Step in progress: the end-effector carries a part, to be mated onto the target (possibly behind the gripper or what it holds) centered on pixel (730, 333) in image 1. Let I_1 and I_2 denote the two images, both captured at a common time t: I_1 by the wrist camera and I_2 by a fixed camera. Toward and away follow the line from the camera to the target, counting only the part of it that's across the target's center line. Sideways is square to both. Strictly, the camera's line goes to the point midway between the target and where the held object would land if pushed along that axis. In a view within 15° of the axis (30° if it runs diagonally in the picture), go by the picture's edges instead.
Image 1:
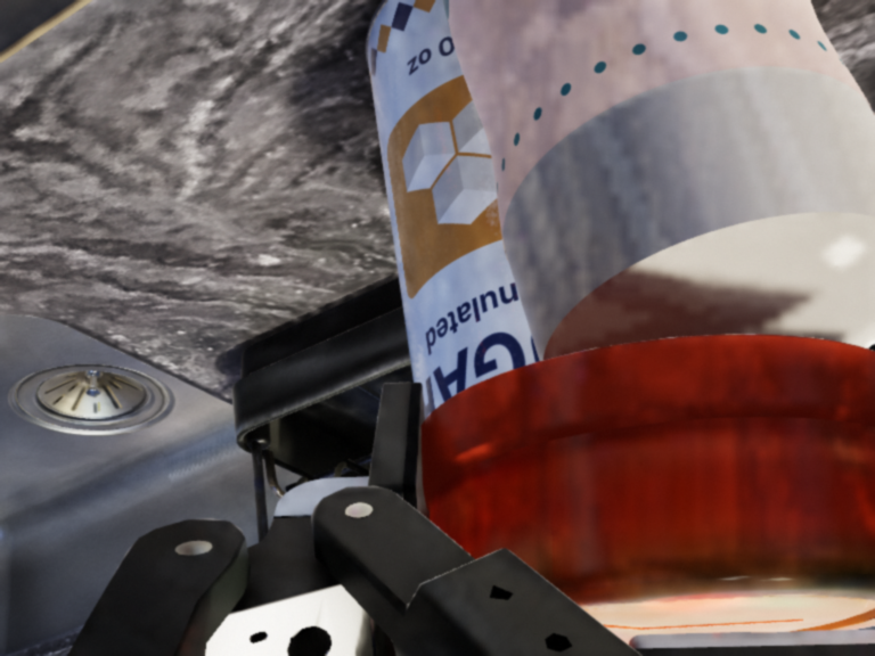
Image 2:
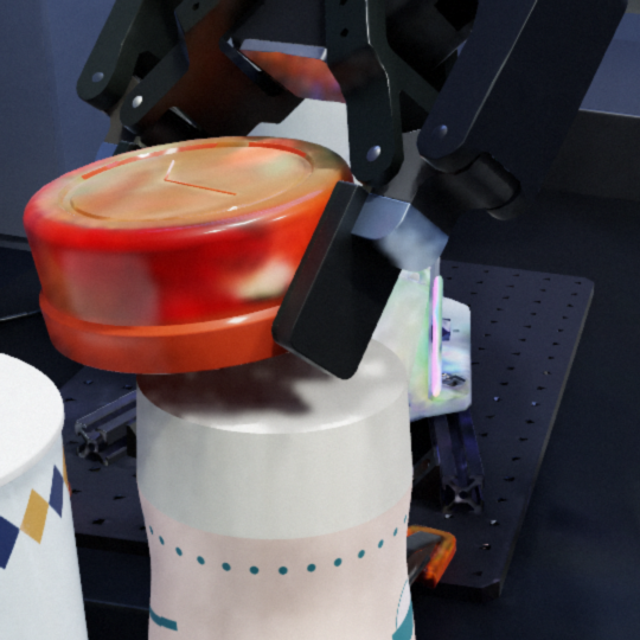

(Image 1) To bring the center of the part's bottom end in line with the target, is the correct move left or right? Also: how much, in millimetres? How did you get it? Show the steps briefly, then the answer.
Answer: Leading end at (655, 427), target at (730, 333)
Gap along the axis ≈ 13.0 mm
Pushed straight on, it lands at (636, 357)
Its miss has a component of 97.6 px left
Scale that way ≈ 6.24 px/mm
Offset = 97.6 / 6.24 = 15.6 mm
So: 15.6 mm right

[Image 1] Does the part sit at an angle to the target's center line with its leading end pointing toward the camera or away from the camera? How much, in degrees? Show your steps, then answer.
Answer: If it were straight, the part would be seen about 68° from end-on
It's seen about 72° from end-on
Its tail end leans 72 - 68 = 4° away from the camera, so its leading end points toward the camera
So: 4° toward

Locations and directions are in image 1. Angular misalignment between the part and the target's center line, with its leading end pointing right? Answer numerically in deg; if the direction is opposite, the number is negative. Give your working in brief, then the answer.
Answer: Leading end at (655, 427)
30 mm back along its center line: (683, 623)
If it were straight, that would be at (708, 616)
The difference has a component of 27.5 px left
At about 7.01 px/mm, that's 27.5 / 7.01 = 3.9 mm
Its tail end leans asin(3.9 / 30) = 7° that way, so its leading end points right
So: 7
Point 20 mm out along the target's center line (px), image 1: (769, 444)
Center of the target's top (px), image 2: (274, 370)
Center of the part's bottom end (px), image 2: (218, 304)
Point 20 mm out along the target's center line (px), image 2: (271, 292)
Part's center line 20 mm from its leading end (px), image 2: (200, 223)
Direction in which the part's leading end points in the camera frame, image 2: [0.05, 0.87, 0.50]
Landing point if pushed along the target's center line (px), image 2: (221, 354)

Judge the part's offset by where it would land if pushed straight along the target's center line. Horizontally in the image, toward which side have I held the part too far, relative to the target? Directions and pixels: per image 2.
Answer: The left.

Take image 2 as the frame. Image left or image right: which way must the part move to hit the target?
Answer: Image right
